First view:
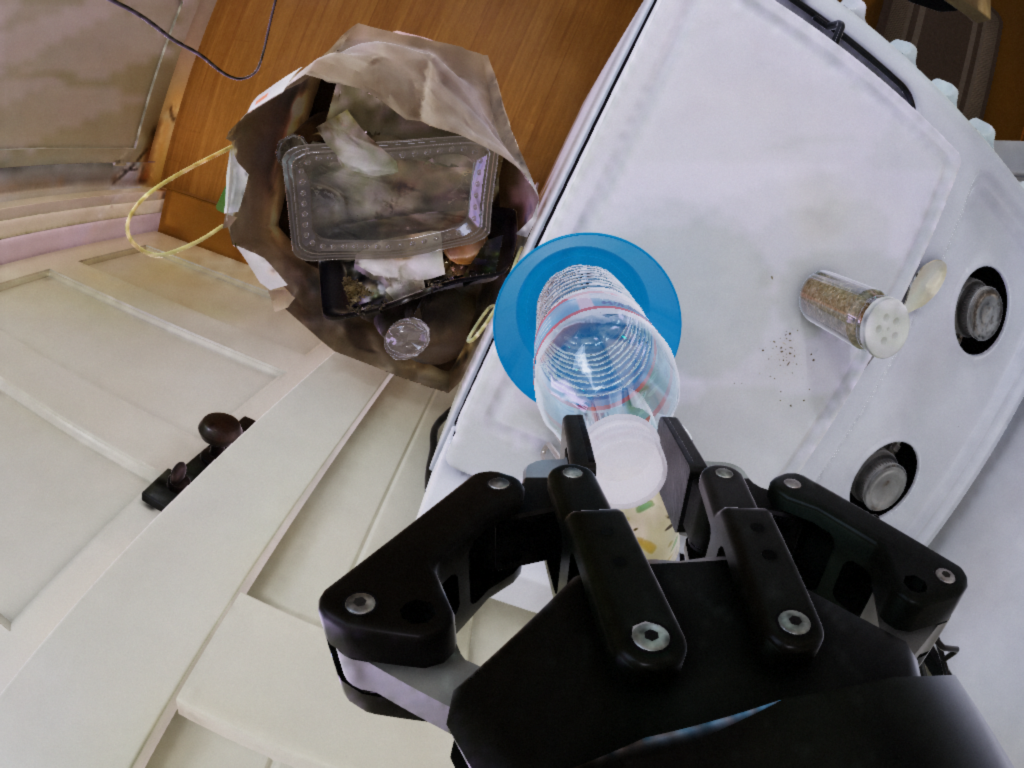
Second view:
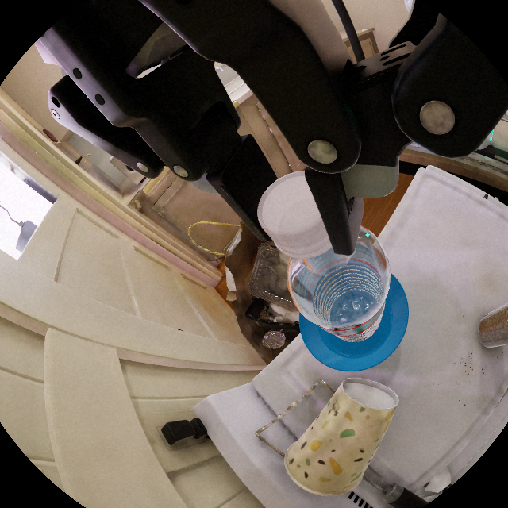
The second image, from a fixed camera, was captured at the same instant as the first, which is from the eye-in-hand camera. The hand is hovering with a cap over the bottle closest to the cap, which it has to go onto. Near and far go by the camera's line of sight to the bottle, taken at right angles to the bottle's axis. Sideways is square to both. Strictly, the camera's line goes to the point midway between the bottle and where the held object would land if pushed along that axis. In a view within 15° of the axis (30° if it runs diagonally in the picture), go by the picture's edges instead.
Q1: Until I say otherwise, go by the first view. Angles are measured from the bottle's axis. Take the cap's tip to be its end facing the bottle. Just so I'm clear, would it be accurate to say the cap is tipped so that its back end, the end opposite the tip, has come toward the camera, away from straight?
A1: No
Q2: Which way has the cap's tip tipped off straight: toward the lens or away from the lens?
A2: Toward the lens, by 2.1°.
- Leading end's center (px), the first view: (619, 451)
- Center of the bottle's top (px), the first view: (624, 438)
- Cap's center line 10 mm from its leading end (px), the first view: (623, 468)
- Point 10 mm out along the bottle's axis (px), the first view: (629, 452)
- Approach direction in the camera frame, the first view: [0.04, -0.36, 0.93]
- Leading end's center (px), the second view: (306, 223)
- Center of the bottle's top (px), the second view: (319, 231)
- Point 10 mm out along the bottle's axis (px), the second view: (312, 216)
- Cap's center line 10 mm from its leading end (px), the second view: (297, 208)
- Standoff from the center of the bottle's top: 6.9 mm
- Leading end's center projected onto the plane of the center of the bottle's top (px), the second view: (312, 233)
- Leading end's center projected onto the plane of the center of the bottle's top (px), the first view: (616, 442)
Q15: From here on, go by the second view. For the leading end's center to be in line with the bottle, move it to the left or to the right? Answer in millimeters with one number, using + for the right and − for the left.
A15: 3.1
